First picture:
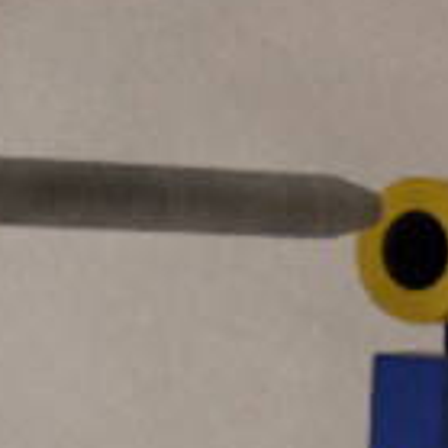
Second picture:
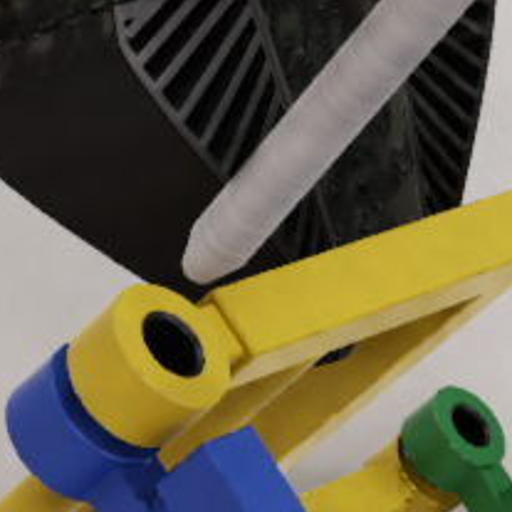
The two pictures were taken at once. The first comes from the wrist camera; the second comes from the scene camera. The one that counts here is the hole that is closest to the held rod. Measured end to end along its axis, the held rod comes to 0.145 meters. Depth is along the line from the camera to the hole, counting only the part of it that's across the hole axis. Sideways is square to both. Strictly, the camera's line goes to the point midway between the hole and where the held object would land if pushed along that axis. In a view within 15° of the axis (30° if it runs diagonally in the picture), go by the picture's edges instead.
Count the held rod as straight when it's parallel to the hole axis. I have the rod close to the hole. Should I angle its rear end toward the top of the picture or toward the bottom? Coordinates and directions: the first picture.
Bottom
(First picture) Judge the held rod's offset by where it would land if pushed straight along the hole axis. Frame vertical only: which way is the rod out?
Toward the top
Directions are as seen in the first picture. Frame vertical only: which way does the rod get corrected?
Toward the bottom
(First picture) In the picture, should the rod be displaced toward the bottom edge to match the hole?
Yes
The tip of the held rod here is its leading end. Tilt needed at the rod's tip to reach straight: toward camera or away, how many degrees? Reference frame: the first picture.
Away, 16°
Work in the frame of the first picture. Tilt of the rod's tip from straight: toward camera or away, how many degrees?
Toward, 16°
